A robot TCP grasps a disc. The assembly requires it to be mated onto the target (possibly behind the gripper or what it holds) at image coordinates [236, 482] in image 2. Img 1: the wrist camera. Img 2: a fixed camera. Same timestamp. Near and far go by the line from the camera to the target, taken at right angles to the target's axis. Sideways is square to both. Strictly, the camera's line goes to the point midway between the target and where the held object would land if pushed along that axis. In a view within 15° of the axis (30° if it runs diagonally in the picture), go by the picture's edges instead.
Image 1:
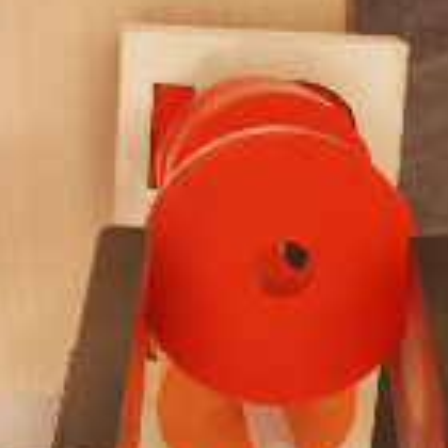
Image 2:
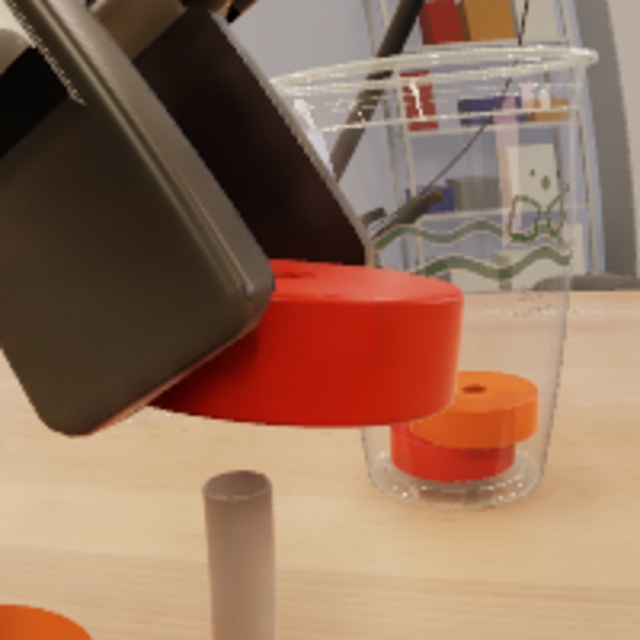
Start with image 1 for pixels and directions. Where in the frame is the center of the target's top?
(308, 252)

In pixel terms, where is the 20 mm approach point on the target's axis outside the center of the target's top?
(335, 300)

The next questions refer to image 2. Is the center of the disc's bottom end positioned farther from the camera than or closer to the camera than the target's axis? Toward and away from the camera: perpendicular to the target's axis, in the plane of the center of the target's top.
Farther

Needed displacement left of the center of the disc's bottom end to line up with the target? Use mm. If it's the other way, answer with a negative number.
4.0

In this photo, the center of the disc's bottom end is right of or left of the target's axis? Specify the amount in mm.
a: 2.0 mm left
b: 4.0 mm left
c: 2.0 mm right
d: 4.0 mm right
d

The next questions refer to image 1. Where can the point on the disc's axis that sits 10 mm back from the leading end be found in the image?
(279, 273)

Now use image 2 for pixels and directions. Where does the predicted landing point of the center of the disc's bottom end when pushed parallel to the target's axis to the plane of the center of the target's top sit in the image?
(275, 460)

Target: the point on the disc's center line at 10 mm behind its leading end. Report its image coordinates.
(273, 275)

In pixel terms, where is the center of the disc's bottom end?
(269, 378)

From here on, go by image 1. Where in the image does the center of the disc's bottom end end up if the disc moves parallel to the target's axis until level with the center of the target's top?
(268, 239)

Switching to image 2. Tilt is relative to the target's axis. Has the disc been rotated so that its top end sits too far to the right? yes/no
yes

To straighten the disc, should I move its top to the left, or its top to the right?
Top to the left

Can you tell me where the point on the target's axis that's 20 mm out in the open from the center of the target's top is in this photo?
(214, 271)

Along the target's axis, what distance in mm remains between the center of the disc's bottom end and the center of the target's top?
8.4 mm

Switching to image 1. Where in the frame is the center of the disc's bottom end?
(276, 258)

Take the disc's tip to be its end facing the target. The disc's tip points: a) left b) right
b

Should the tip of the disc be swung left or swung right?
It should be swung left.
